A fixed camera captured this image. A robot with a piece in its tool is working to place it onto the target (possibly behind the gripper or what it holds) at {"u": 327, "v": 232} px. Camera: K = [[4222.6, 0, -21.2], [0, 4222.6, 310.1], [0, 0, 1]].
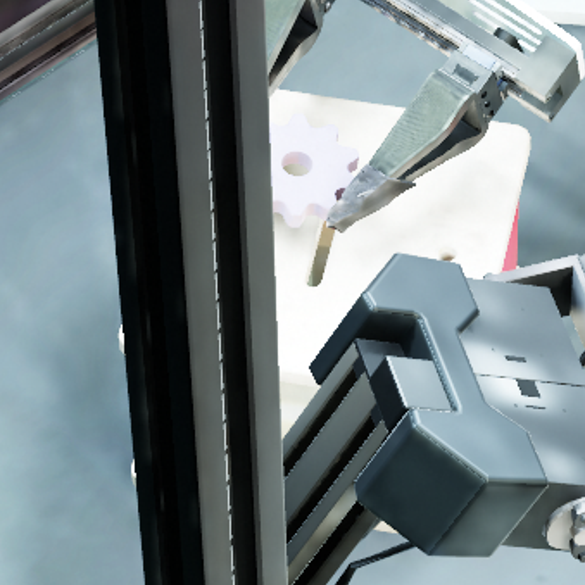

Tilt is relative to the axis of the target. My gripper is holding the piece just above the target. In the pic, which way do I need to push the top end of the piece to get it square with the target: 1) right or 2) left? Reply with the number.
2

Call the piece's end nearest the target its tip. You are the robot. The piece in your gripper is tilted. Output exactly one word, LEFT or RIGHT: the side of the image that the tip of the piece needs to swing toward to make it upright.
RIGHT

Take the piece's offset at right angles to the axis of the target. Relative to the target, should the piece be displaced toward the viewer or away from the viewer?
Toward the viewer

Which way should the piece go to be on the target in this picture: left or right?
right

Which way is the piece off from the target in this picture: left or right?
left

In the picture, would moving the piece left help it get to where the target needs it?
No
